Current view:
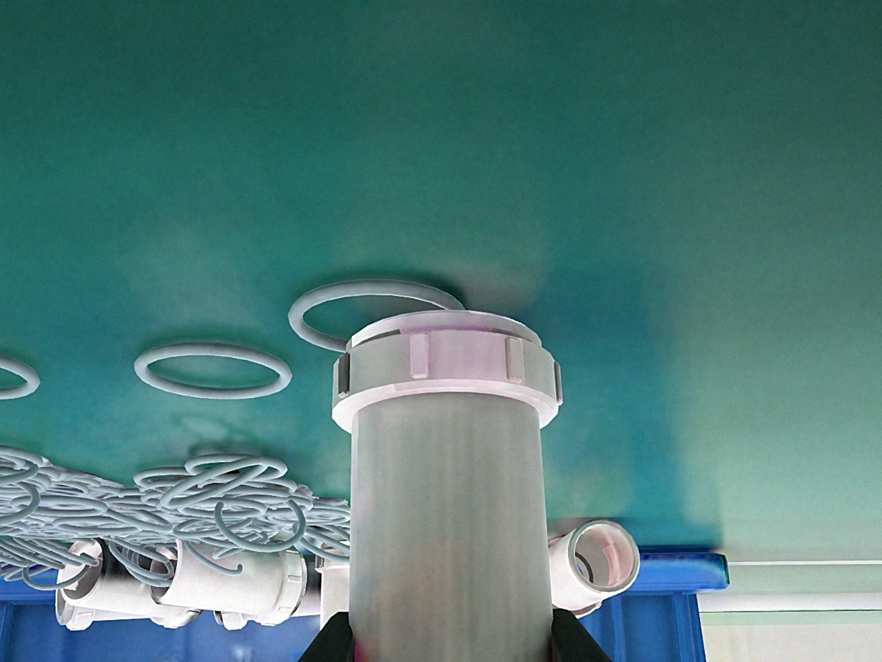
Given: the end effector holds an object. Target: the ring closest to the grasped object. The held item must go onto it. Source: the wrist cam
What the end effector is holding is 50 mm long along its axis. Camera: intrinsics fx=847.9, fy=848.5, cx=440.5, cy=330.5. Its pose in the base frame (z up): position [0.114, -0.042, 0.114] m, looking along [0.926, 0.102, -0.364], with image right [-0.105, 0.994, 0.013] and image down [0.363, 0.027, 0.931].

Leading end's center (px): (443, 346)
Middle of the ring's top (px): (378, 326)
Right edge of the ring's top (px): (468, 326)
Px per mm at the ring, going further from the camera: 2.7
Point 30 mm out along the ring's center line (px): (374, 554)
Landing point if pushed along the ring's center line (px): (443, 331)

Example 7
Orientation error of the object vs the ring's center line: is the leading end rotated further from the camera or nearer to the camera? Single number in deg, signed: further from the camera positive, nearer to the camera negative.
0.6

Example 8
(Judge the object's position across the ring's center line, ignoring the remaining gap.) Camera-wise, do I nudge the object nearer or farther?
nearer

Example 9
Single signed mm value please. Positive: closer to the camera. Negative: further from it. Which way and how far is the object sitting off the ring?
-2

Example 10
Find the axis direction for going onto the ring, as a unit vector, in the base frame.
[0.00, 0.00, -1.00]

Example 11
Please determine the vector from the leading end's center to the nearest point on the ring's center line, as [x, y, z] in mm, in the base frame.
[-1.3, -9.0, 0.0]

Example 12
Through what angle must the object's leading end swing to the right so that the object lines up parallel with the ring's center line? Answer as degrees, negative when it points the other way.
0.6
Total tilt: 0.9°
